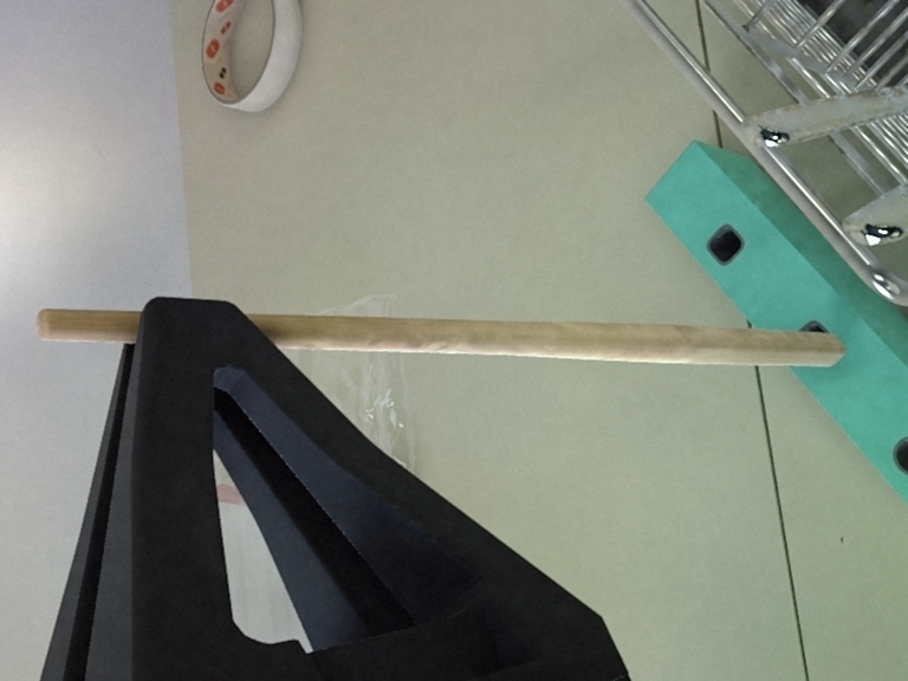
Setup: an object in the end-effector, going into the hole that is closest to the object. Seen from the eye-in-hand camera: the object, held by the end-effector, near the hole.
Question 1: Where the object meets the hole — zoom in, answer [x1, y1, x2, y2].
[768, 270, 908, 410]
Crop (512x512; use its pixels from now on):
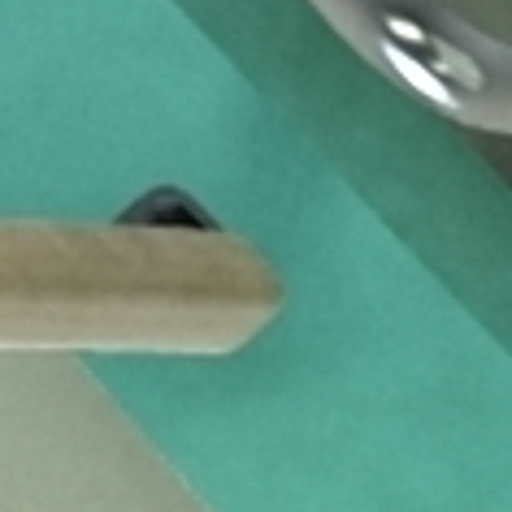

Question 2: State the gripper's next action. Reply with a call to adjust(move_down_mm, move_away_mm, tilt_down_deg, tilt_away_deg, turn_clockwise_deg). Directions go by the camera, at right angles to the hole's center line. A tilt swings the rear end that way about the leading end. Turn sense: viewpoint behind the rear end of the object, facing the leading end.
adjust(-1.9, 8.5, 0, -2, 0)

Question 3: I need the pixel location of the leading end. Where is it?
(229, 292)

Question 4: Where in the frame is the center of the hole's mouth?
(162, 266)

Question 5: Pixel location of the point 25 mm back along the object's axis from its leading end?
(86, 287)

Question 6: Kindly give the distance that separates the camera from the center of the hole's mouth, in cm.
32.7 cm

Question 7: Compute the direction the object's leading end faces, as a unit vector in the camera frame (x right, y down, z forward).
[0.73, 0.02, 0.68]

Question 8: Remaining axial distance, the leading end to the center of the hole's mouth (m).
0.0058 m

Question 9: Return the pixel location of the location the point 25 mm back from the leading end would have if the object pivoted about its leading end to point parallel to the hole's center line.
(98, 286)

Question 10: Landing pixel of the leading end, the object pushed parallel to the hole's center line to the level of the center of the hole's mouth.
(257, 293)
